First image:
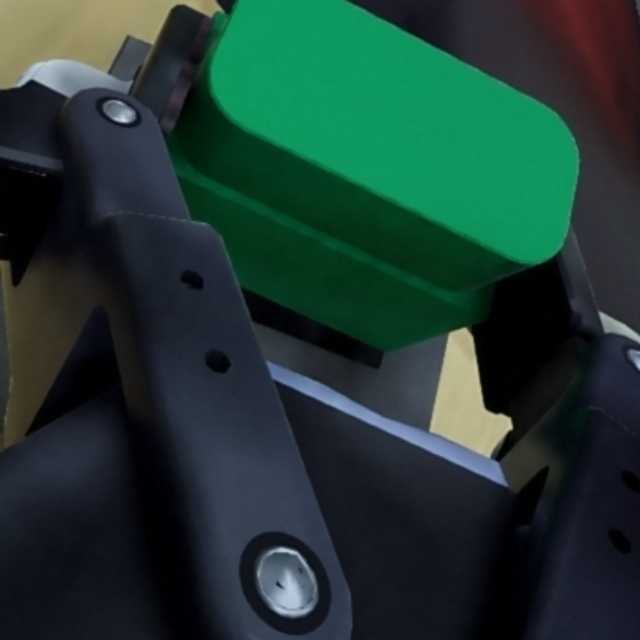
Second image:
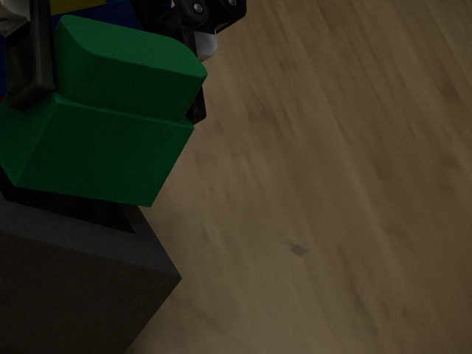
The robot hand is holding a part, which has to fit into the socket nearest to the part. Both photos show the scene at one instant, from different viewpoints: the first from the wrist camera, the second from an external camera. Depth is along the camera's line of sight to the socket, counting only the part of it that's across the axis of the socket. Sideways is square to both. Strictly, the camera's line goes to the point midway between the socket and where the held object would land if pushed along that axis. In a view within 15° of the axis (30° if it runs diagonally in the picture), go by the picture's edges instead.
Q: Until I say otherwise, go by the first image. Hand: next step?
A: Swing the part's rear end 7 deg left, pivoting on its leading end. Move the part 1.3 mm left and 1.9 mm towards the camera. Then push it straight in.
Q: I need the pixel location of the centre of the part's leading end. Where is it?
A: (278, 223)
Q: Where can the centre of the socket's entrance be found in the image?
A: (258, 243)
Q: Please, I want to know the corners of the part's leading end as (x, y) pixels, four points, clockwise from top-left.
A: (169, 95), (427, 221), (390, 354), (106, 225)
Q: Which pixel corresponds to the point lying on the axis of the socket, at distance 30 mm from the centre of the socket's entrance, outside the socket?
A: (293, 186)
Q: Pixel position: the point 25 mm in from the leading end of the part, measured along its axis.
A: (323, 185)
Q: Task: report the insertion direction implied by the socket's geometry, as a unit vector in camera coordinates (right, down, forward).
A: [-0.25, 0.47, 0.84]
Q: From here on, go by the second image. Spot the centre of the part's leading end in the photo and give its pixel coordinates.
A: (68, 173)
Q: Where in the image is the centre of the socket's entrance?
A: (56, 189)
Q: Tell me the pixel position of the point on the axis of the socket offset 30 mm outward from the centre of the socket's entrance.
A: (99, 130)
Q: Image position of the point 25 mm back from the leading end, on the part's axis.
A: (96, 119)
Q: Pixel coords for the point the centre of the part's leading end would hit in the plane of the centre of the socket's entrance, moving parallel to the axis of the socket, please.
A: (54, 191)
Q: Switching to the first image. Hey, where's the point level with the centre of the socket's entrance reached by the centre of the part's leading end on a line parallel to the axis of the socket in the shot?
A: (268, 239)
